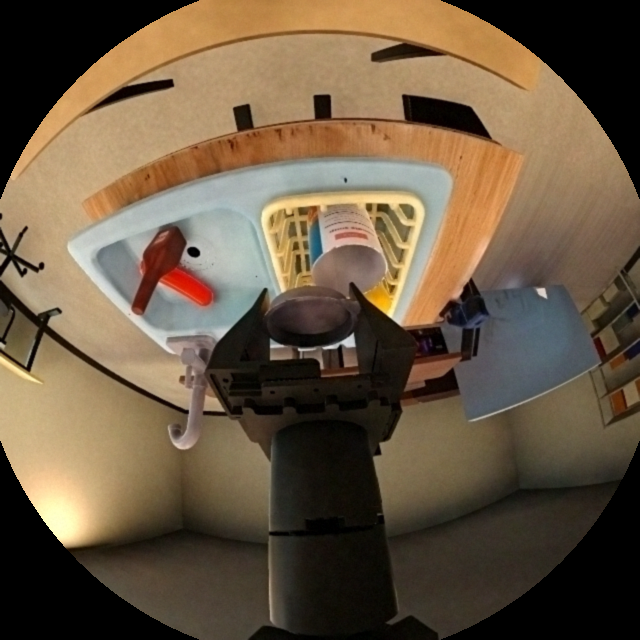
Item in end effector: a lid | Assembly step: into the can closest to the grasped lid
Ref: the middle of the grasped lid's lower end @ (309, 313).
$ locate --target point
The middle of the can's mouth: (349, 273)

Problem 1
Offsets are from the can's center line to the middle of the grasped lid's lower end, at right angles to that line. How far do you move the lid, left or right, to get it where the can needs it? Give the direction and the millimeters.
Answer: 33.4 mm right
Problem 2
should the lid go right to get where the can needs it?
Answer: yes
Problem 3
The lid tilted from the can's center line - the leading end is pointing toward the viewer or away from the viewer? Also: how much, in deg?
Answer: 0°
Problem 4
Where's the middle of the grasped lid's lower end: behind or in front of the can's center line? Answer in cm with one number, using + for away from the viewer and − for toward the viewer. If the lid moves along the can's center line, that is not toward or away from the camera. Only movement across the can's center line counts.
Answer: 0.07
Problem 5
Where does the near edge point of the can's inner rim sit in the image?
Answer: (348, 244)
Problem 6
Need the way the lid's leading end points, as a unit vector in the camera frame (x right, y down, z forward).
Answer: [-0.06, -0.83, 0.55]
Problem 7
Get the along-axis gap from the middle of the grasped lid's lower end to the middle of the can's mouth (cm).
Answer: 3.33
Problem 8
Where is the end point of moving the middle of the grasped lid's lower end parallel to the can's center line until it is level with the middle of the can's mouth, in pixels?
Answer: (308, 279)
